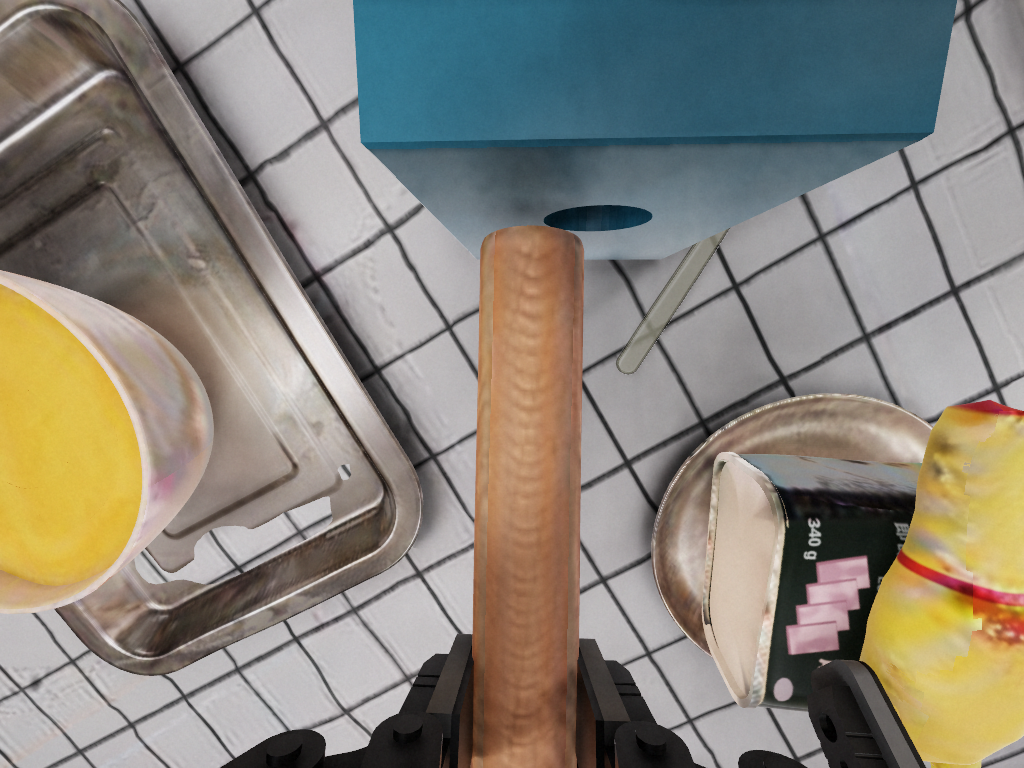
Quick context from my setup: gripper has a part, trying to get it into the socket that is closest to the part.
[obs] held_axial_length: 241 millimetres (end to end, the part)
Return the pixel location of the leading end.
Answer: (531, 242)
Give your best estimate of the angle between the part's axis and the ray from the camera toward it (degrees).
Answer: 70°
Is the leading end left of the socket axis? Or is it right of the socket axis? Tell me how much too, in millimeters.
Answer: left, 15.9 mm
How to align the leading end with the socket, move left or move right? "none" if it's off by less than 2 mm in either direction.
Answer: right
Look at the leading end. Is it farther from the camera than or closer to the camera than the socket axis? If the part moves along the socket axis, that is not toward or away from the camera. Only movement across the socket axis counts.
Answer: closer
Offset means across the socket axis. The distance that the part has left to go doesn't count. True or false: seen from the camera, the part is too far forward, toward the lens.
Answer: True
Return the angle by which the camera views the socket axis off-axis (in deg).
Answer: 77°
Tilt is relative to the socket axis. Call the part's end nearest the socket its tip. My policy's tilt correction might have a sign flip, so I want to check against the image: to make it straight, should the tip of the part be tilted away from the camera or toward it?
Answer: The tip should be tilted toward the camera.
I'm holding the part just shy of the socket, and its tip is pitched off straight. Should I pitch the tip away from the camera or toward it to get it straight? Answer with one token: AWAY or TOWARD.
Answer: TOWARD
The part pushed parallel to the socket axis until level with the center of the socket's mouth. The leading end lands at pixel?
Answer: (532, 218)
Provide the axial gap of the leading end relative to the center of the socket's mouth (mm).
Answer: 5.7 mm
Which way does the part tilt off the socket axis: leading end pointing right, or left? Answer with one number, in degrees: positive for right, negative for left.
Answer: 0
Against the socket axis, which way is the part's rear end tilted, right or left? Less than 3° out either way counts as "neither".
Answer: neither
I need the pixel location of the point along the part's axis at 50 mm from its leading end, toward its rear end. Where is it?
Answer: (527, 442)
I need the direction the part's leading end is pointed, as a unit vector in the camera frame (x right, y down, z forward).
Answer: [0.02, -1.00, -0.01]
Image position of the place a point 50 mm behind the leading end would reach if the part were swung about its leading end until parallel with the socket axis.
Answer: (528, 435)
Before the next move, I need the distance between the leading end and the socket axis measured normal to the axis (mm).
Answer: 16.3 mm
